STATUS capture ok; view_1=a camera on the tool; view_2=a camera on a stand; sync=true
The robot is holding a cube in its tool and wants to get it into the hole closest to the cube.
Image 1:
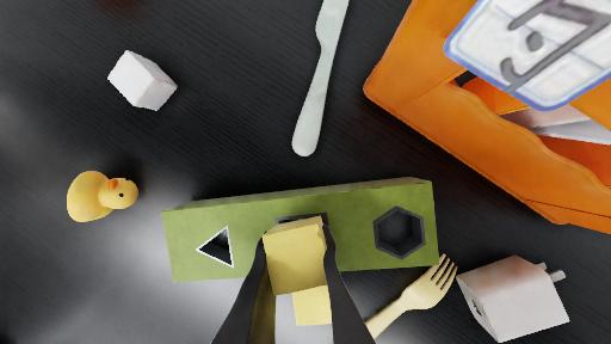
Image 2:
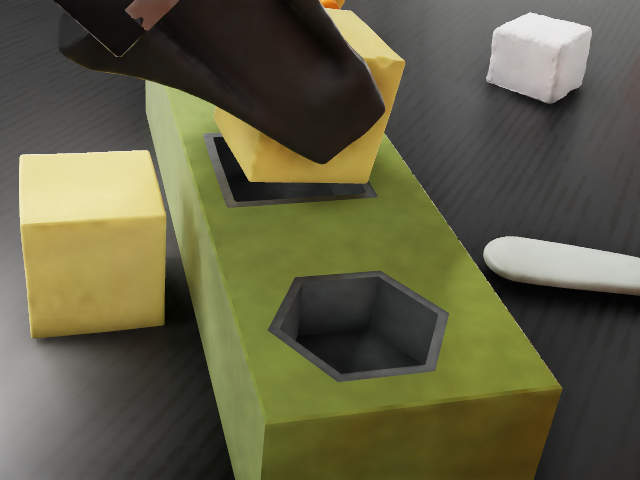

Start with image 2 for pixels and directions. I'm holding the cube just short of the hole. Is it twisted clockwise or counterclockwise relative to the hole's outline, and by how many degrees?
Counterclockwise, 6 degrees.
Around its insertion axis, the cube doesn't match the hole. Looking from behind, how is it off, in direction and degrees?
Counter-clockwise by 6°
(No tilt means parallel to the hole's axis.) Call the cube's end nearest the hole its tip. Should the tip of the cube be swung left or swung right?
It should be swung right.
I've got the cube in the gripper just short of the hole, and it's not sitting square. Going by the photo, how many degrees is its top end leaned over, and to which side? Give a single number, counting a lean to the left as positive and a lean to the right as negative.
-8°
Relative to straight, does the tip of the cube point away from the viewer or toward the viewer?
toward
